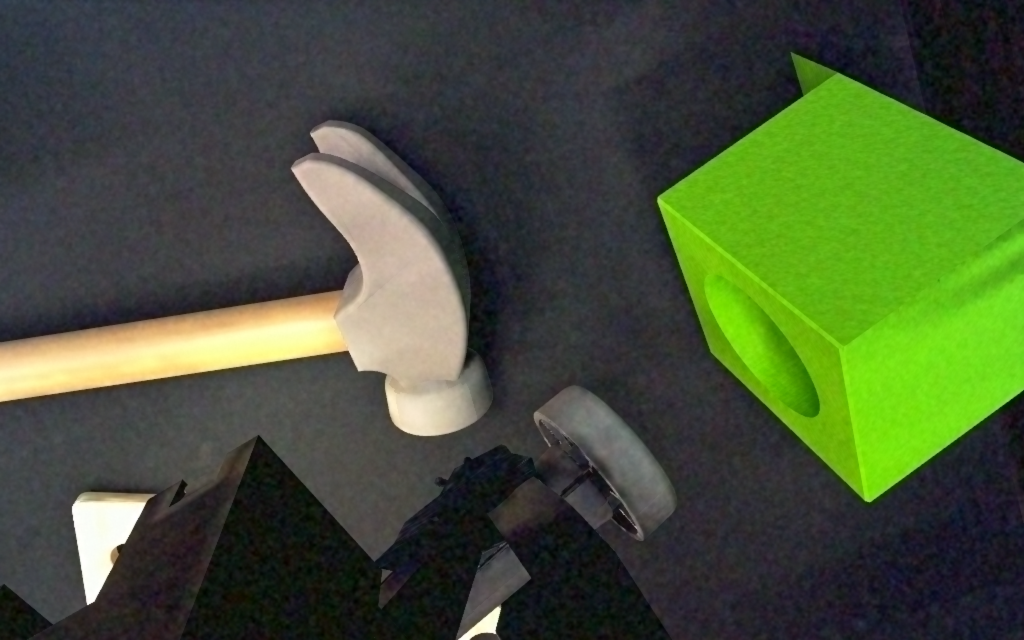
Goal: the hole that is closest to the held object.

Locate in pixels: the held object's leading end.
(624,443)

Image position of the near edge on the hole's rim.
(780,330)

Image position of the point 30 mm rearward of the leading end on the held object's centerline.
(508,544)

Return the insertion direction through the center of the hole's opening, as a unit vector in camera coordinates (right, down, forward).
[0.82, -0.57, 0.06]

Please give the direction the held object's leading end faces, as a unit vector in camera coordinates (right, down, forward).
[0.76, -0.61, 0.20]

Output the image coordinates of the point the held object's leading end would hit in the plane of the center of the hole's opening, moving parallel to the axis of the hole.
(758,348)

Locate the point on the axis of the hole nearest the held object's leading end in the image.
(623,441)

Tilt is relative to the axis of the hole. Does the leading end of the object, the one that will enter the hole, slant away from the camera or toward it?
away

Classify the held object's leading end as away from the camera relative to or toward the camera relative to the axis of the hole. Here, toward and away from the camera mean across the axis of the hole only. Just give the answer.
Away

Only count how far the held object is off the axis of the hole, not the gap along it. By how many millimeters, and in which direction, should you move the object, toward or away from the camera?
1.6 mm toward the camera

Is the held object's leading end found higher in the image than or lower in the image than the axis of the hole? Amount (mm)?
Lower, 0.4 mm

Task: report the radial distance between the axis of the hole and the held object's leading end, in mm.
1.7 mm
